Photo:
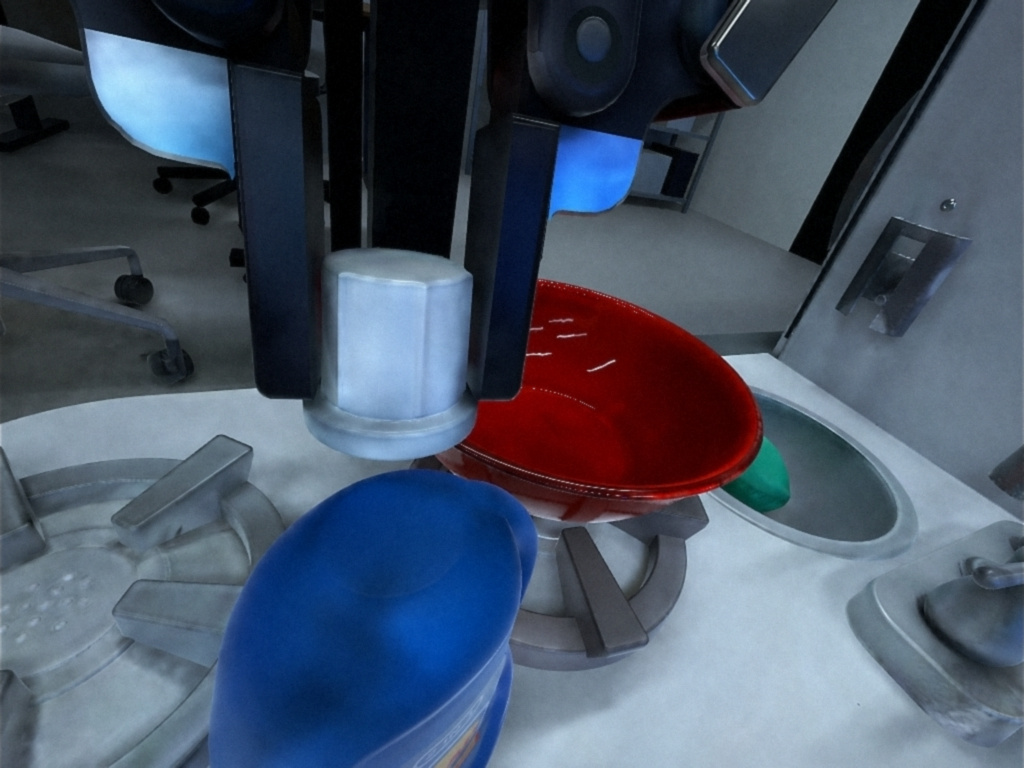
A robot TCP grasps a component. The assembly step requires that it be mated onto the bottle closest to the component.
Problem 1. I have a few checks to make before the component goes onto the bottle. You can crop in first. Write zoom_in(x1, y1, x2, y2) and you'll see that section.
zoom_in(120, 230, 630, 740)
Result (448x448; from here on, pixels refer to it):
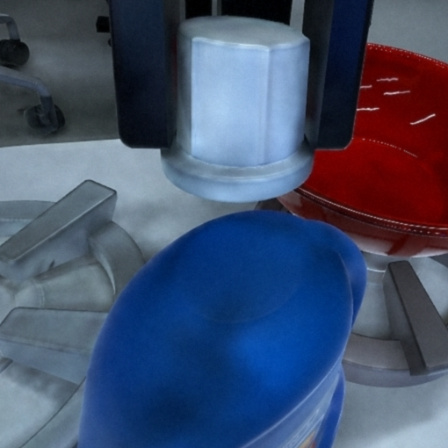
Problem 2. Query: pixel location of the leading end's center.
[240, 160]
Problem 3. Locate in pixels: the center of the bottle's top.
[242, 263]
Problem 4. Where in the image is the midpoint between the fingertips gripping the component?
[241, 129]
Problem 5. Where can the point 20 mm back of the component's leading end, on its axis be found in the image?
[243, 52]
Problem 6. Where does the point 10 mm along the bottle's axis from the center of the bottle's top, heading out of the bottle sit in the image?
[245, 226]
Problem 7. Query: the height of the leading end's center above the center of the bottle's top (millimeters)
17.8 mm
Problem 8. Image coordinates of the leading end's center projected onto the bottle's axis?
[247, 194]
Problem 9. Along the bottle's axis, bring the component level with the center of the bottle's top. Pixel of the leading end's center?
[236, 228]
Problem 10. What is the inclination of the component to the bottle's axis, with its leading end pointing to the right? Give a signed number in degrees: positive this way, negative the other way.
2
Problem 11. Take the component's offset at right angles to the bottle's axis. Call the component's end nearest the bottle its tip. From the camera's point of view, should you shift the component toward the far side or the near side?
The near side
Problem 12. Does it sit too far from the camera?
Yes.
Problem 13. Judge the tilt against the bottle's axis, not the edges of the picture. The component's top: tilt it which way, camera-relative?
Toward the camera.
